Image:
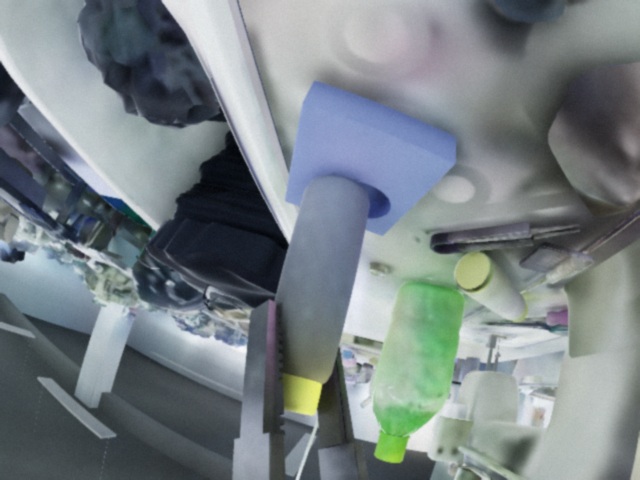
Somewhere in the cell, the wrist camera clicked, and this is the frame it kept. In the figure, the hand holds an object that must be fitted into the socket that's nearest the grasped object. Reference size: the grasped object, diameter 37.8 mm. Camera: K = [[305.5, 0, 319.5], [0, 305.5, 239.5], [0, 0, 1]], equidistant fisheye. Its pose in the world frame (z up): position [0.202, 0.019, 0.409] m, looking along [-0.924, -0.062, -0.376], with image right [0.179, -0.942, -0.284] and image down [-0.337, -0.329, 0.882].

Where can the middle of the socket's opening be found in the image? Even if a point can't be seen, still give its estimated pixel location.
(357, 201)
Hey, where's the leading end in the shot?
(337, 196)
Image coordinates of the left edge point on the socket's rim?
(325, 191)
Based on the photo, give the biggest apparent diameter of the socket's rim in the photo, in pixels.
67
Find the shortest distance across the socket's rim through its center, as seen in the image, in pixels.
35
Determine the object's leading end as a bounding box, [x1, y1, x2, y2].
[306, 173, 369, 215]
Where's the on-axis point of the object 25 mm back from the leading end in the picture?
(329, 231)
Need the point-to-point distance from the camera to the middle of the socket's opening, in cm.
18.3 cm
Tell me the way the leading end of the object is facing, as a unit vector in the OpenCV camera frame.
[0.21, -0.83, 0.52]
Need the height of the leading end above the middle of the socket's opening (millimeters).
4.9
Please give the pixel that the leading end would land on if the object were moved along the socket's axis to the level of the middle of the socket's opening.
(339, 189)
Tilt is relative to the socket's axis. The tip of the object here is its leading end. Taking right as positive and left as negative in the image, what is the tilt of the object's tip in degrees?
-3.3°
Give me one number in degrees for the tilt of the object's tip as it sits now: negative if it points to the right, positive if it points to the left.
+3.3°
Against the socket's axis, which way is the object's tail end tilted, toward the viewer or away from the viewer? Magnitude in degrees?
9.0° toward
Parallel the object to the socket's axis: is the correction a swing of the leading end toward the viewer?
yes
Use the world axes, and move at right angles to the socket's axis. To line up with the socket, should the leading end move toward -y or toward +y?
-y
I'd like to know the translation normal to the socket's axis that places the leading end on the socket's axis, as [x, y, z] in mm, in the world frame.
[-5.5, -12.9, 0.0]
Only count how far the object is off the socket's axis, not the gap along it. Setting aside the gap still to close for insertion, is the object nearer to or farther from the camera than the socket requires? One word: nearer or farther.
nearer
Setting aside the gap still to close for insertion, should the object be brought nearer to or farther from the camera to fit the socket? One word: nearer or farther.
farther
